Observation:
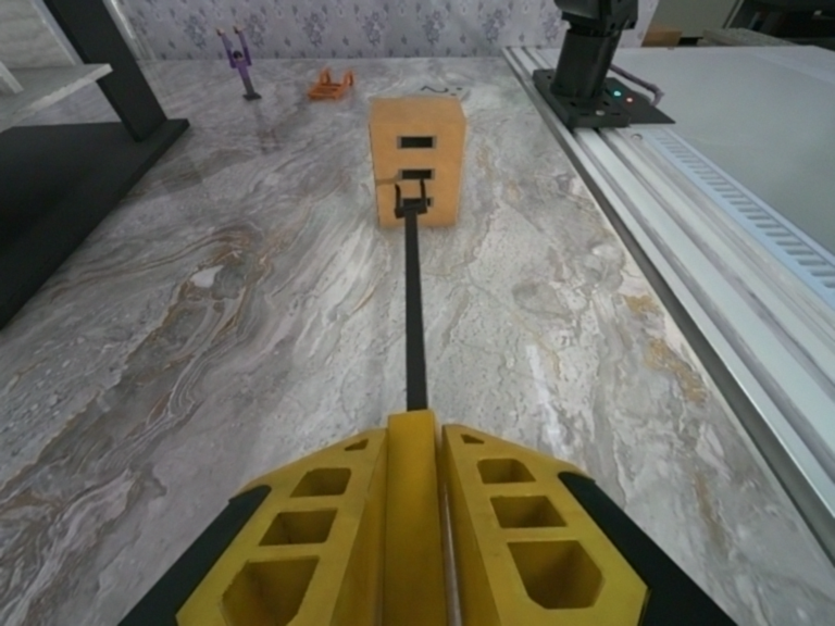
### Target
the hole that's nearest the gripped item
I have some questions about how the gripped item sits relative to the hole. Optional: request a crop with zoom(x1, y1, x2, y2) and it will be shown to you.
zoom(350, 150, 480, 280)
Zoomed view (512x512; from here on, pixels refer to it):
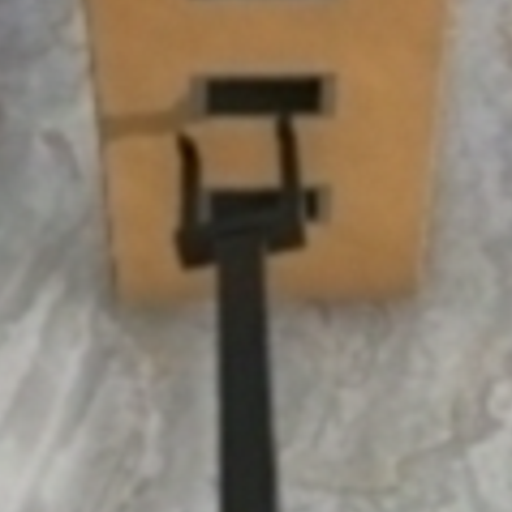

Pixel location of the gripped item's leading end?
(237, 136)

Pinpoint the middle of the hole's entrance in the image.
(263, 96)

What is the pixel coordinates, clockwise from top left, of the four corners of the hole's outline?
(203, 78), (322, 77), (321, 114), (204, 115)

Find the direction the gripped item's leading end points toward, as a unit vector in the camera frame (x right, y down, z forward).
[-0.03, -0.75, 0.67]

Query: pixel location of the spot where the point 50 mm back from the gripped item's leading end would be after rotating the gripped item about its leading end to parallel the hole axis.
(243, 313)

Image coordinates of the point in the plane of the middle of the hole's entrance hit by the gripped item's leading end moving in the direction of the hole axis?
(236, 104)

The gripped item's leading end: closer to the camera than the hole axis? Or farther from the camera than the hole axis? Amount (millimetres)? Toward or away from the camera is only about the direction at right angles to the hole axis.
Farther, 1.2 mm

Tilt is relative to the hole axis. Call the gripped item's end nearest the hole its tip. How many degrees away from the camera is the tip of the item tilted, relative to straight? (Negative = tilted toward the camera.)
2°

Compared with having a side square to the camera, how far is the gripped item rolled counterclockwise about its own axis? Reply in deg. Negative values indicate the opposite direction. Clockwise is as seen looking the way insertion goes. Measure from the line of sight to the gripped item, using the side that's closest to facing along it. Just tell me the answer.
11

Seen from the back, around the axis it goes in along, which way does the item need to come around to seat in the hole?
Clockwise

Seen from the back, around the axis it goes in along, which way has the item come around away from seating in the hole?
Counterclockwise

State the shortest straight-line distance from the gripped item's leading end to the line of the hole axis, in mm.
4.9 mm
